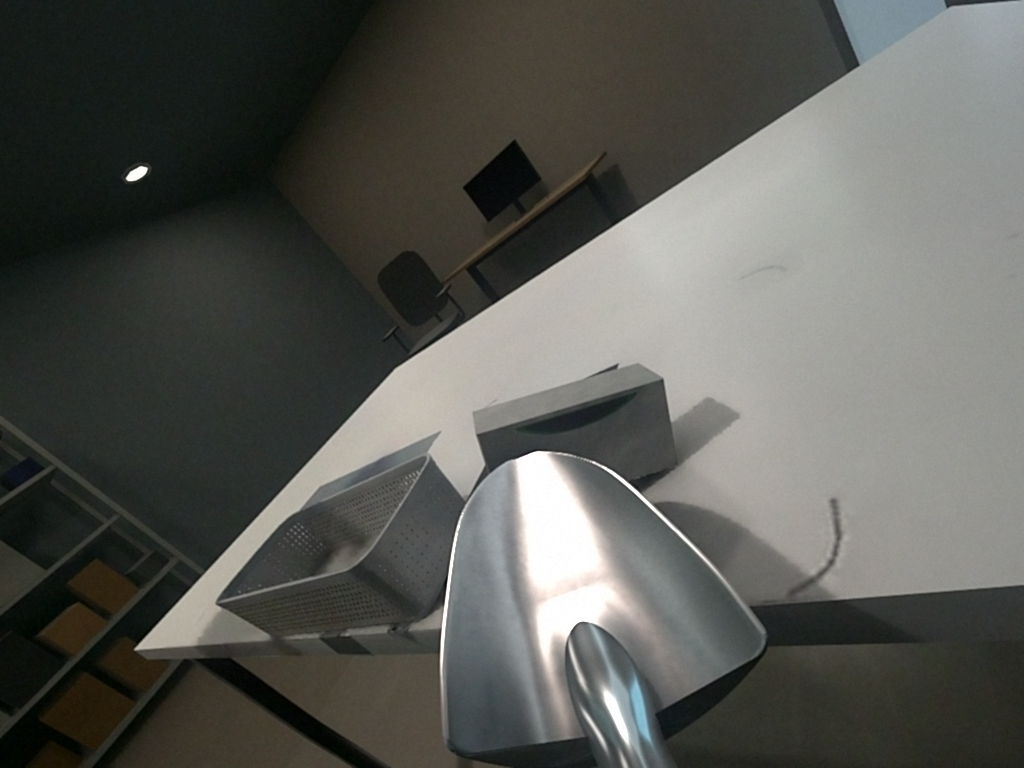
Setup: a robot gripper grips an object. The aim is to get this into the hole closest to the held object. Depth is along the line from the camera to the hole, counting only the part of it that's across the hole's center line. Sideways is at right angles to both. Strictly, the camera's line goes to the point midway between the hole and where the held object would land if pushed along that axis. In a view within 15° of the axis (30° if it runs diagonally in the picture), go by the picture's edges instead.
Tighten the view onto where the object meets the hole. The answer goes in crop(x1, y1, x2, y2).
crop(260, 188, 840, 768)
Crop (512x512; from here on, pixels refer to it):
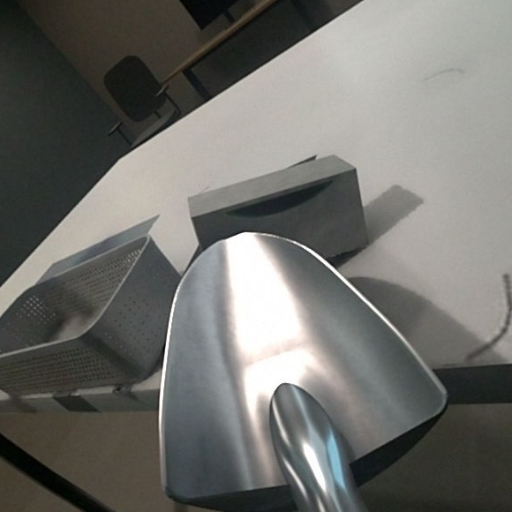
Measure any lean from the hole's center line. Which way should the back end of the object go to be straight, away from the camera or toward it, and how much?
Toward the camera, 2 degrees.
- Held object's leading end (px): (230, 237)
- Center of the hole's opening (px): (281, 203)
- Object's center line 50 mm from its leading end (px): (250, 290)
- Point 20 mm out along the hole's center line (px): (291, 217)
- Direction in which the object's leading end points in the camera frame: [-0.15, -0.30, 0.94]
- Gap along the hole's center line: 13.6 mm
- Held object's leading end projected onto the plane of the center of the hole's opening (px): (227, 227)
